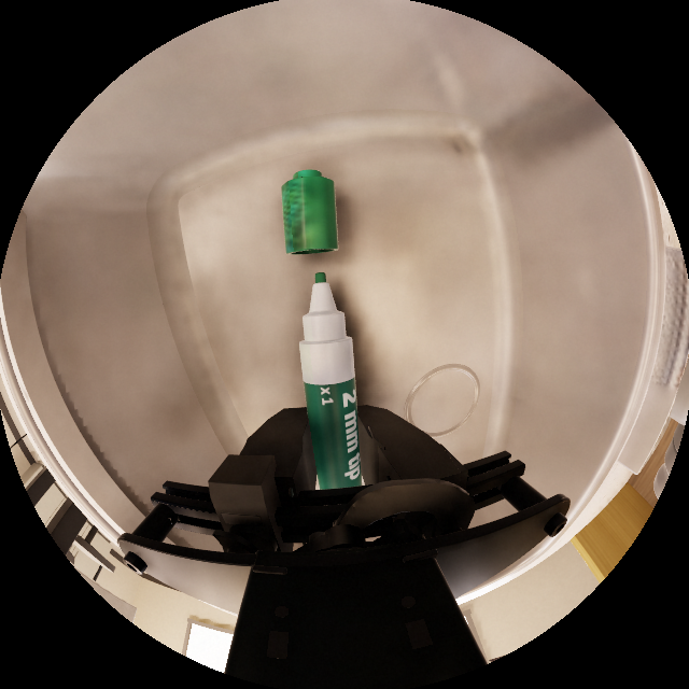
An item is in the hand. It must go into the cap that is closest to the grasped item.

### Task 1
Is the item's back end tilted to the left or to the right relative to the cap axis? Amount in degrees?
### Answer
Left, 1°
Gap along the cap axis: 7.1 mm
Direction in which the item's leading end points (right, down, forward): [-0.08, -0.99, -0.13]
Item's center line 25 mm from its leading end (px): (326, 348)
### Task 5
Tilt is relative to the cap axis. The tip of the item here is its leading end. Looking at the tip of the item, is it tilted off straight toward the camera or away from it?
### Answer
Away
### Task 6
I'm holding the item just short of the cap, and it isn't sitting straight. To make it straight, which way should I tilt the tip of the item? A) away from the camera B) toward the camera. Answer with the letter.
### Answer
B
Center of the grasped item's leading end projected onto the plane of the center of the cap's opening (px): (318, 251)
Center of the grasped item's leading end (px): (320, 272)
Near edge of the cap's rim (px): (312, 249)
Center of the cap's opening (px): (312, 251)
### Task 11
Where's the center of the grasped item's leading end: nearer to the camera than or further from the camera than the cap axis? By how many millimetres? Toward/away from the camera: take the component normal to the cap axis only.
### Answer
Unclear from this view: probably between 14.0 mm nearer and 4.0 mm further. I'd look again from closer, or from another side.
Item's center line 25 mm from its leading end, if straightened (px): (326, 345)
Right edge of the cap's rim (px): (334, 250)
